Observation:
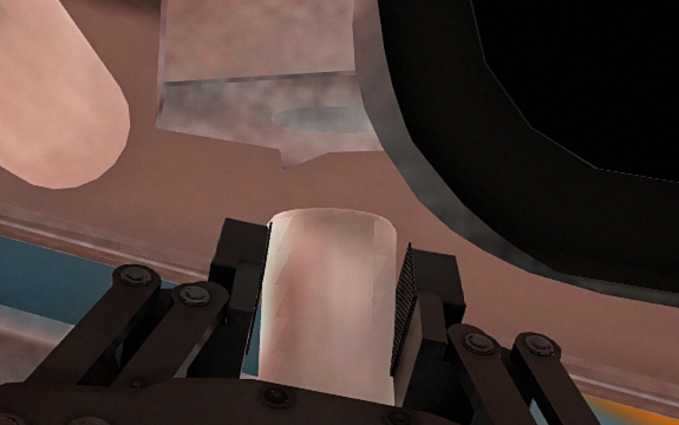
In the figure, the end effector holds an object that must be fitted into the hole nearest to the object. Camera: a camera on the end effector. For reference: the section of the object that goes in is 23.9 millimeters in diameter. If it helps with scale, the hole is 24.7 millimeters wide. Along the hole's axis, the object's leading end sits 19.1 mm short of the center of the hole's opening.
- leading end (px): (331, 222)
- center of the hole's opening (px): (337, 120)
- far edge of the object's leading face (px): (330, 235)
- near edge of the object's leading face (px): (331, 206)
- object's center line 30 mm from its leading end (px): (324, 387)
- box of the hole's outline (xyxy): [270, 106, 404, 133]
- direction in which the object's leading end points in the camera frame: [0.05, -0.96, 0.26]
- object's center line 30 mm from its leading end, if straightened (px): (326, 387)
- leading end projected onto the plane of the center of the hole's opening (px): (333, 120)

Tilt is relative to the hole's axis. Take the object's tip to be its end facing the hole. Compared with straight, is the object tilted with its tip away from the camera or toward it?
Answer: It's tilted with its tip away from the camera.

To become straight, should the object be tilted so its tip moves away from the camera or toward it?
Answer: It should be tilted so its tip moves toward the camera.
